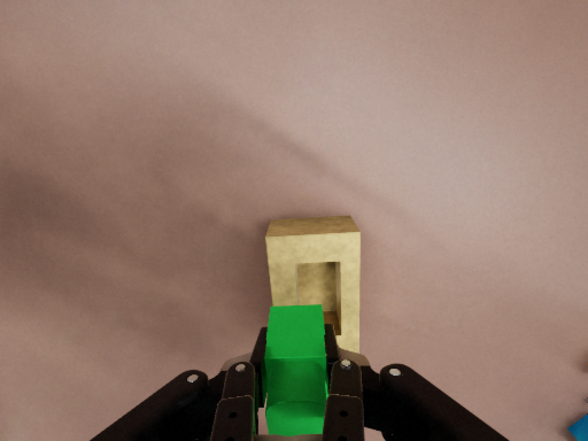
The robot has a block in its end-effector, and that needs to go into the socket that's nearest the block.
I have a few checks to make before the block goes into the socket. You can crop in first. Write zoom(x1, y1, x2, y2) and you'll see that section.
zoom(110, 151, 400, 441)
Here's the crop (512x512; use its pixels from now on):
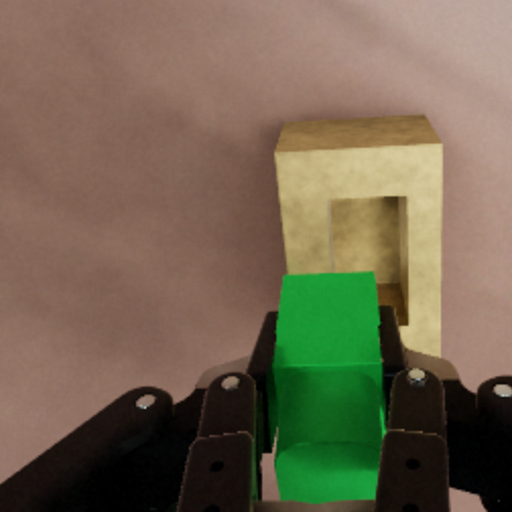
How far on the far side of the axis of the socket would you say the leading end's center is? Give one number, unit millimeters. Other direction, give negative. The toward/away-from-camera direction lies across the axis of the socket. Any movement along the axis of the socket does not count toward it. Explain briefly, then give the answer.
Leading end at (333, 339), socket at (369, 265)
Gap along the axis ≈ 28.7 mm
Pushed straight in, it lands at (333, 288)
Its miss has a component of 21.9 px away from the camera
Scale that way ≈ 1.99 px/mm
Offset = 21.9 / 1.99 = 11.0 mm
Answer: 11.0
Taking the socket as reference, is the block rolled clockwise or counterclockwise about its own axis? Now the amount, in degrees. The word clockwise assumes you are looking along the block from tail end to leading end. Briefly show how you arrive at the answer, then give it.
Across its leading end, its midline runs from (291, 340) to (376, 337)
Matched to the socket, that would run from (291, 340) to (376, 337)
So it's rolled about 0°
Answer: 0°
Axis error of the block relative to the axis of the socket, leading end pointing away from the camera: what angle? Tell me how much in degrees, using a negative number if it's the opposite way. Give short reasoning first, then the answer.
If it were straight, the block would be seen about 43° from end-on
It's seen about 48° from end-on
Its tail end leans 48 - 43 = 5° away from the camera, so its leading end points toward the camera
Answer: -5
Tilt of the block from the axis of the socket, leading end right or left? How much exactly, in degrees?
0°
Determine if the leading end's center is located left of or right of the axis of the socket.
left
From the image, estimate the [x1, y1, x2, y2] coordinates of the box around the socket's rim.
[326, 195, 409, 328]
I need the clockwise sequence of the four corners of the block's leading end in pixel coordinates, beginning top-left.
(283, 274), (374, 270), (377, 395), (298, 397)
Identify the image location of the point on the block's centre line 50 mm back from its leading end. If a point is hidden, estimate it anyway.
(333, 488)
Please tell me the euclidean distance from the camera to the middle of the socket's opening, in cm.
20.8 cm
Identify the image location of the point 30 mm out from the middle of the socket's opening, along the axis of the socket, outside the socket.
(375, 315)
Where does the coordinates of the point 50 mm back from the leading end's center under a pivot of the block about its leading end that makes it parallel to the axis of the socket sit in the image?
(332, 477)
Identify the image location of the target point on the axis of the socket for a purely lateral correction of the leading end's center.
(375, 313)
